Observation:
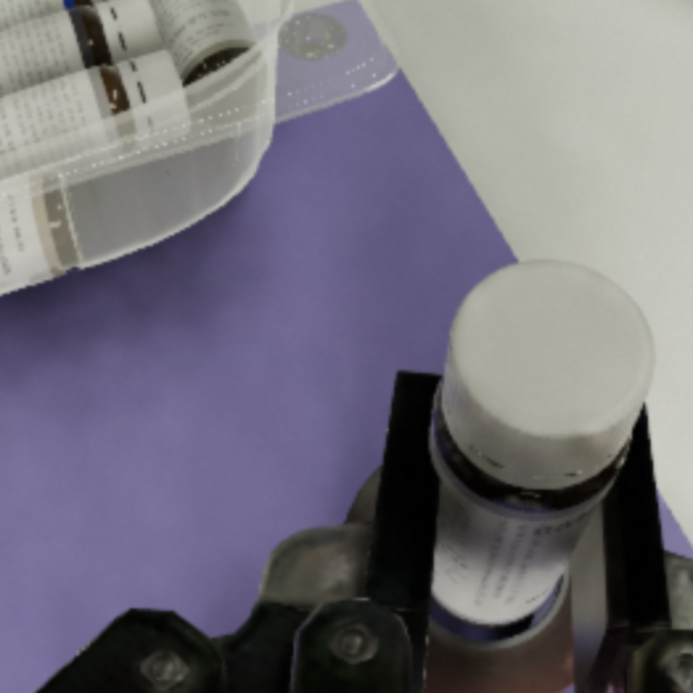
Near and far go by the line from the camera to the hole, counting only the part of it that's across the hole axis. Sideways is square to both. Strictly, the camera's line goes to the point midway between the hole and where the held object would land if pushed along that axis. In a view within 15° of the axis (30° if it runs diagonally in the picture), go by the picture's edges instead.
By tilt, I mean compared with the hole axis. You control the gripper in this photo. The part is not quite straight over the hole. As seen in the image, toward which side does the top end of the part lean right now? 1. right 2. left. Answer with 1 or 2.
2
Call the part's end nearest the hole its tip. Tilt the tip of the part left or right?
Left
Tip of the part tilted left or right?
Right
